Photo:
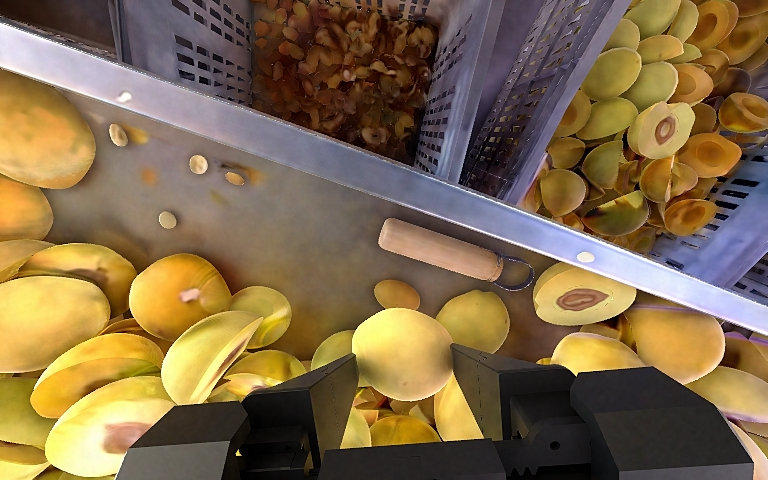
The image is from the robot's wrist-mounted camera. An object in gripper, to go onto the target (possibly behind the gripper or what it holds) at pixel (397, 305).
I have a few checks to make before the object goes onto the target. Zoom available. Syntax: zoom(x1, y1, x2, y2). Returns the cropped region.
zoom(320, 240, 480, 400)
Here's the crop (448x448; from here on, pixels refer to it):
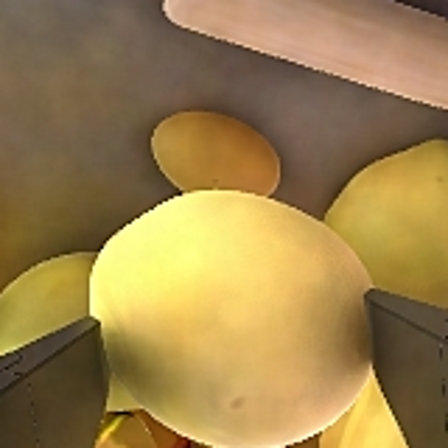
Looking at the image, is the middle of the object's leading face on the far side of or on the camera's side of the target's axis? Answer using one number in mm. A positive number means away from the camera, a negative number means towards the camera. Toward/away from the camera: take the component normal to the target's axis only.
4.3
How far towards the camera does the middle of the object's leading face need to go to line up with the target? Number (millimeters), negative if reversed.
4.3
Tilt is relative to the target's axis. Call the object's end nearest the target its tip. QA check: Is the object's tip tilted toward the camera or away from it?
The tip is tilted 4.6° away from the camera.
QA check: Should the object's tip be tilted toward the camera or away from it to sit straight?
The tip should be tilted 4.6° toward the camera.
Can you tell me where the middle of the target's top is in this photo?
(217, 182)
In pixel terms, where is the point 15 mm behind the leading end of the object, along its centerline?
(239, 354)
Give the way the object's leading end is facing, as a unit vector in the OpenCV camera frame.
[-0.01, -0.31, 0.95]
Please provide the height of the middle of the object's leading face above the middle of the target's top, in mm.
43.2
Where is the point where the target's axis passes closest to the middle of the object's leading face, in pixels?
(230, 293)
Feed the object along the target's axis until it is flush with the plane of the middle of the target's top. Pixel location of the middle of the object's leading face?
(221, 194)
